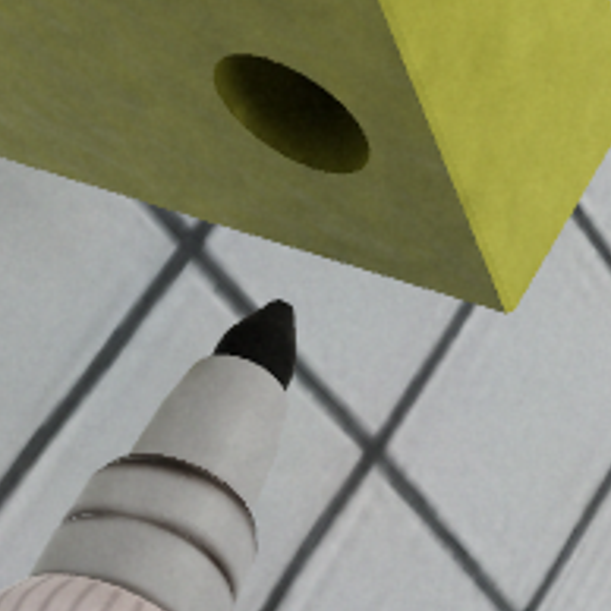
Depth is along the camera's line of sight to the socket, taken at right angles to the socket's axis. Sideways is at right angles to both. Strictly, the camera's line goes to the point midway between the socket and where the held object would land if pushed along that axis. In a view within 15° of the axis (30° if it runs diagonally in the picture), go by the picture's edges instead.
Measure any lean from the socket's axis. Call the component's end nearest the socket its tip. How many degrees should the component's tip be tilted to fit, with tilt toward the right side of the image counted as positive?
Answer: 4°
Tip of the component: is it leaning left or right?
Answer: Left.
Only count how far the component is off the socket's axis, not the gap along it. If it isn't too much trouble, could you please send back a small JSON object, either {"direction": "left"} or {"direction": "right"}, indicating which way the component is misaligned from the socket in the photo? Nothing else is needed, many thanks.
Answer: {"direction": "right"}
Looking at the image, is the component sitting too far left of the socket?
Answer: No
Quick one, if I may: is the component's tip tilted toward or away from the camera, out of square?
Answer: Away
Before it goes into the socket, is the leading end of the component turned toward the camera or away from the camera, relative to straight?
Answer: away
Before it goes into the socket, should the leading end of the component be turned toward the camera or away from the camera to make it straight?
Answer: toward
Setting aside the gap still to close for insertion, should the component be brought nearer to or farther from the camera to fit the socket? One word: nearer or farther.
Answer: nearer
